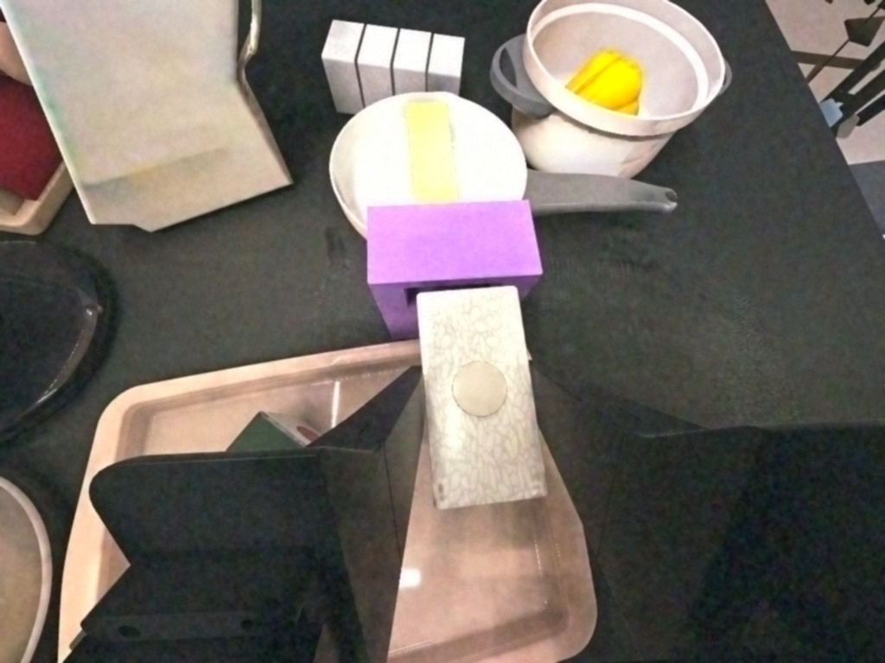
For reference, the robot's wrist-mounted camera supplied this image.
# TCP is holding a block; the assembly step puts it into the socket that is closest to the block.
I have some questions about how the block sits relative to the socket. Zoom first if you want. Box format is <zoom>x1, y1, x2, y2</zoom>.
<zoom>310, 90, 730, 510</zoom>
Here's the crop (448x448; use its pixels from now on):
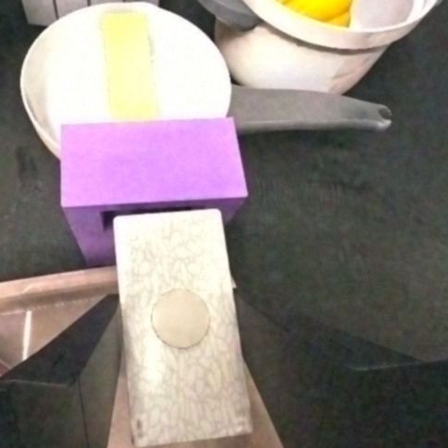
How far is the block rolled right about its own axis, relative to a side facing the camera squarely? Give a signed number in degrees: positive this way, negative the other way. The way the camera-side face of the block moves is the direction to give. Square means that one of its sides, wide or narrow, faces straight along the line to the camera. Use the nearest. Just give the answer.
9
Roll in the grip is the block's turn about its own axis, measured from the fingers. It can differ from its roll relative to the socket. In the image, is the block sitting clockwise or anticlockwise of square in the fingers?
clockwise
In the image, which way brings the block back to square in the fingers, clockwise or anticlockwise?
anticlockwise
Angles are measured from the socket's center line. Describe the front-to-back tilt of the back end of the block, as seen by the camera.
Leaning away from the camera
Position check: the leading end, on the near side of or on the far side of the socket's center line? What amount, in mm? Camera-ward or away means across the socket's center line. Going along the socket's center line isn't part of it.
5.2 mm to the near side
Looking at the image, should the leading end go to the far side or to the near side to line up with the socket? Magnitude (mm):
5.2 mm to the far side
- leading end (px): (163, 221)
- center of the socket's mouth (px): (150, 220)
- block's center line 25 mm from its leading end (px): (171, 289)
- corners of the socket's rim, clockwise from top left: (99, 211), (204, 205), (193, 228), (104, 233)
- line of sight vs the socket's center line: 67°
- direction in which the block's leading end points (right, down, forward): [-0.09, -0.97, 0.21]
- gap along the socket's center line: 3.2 mm
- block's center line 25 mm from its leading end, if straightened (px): (170, 288)
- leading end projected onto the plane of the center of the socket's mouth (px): (162, 213)
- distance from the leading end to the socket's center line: 7.1 mm
